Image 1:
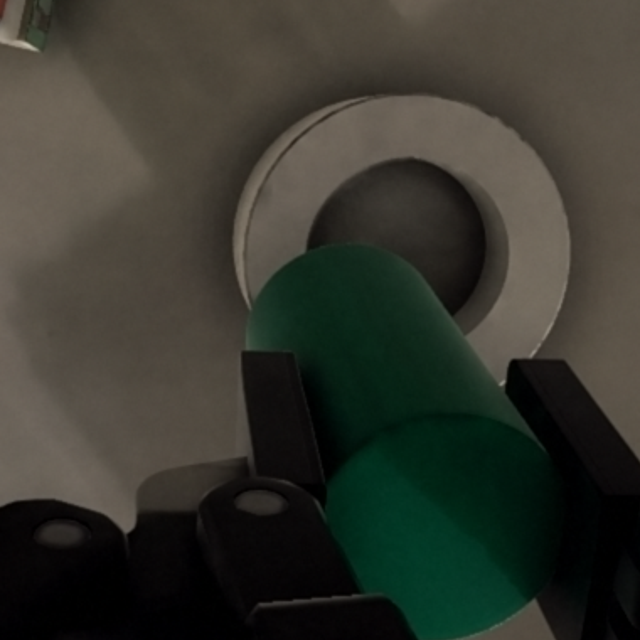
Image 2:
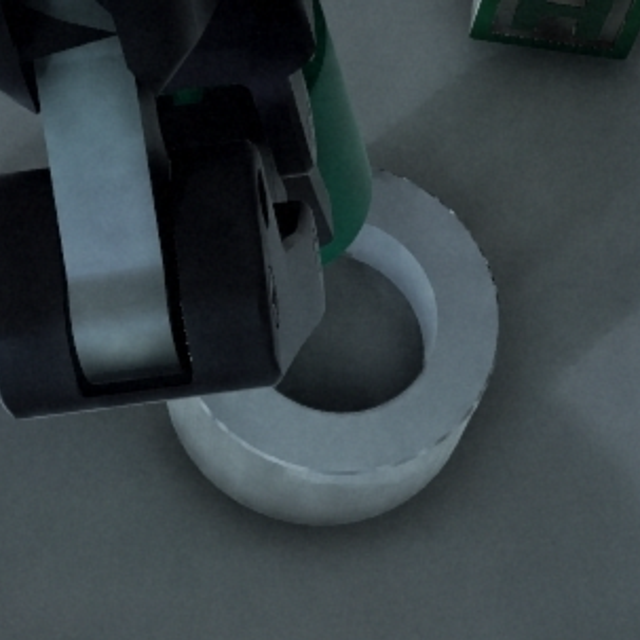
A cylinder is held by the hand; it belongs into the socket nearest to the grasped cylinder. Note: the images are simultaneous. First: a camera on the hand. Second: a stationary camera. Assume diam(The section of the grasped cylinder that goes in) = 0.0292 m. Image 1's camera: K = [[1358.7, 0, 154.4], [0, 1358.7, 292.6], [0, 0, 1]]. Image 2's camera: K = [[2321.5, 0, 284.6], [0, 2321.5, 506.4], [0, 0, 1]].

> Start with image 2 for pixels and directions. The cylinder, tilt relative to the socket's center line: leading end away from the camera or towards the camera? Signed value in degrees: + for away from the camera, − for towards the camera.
6
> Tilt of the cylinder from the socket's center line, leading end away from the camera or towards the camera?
away
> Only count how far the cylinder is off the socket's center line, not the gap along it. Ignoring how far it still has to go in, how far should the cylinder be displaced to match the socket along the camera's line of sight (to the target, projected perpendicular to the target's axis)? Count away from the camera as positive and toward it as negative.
-9.6 mm
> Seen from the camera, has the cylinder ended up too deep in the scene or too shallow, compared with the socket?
Too deep
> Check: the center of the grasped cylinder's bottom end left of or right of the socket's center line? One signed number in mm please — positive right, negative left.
-13.1
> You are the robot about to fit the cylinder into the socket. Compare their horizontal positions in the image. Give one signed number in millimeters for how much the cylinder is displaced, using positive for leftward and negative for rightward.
+13.1 mm
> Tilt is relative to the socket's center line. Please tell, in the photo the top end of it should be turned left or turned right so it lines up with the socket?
right
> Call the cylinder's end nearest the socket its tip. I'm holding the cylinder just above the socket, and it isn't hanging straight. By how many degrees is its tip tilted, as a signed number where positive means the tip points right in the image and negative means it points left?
12°
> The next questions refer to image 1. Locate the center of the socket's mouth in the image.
(407, 257)
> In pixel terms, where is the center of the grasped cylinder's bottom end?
(341, 332)
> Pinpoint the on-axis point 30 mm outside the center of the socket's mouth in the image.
(445, 277)
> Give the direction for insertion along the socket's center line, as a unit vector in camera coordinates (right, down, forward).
[0.00, -0.12, 0.99]
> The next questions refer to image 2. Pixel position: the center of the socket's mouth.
(336, 314)
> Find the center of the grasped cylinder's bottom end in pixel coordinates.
(281, 189)
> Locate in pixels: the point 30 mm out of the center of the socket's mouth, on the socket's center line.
(356, 245)
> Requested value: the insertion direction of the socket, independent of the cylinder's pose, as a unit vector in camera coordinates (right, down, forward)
[-0.08, 0.26, 0.96]
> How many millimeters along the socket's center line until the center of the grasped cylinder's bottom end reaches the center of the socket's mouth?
21.3 mm
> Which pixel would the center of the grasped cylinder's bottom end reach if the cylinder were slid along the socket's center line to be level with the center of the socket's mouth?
(270, 241)
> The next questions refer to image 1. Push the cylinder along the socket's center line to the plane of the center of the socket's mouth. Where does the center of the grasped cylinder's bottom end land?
(324, 313)
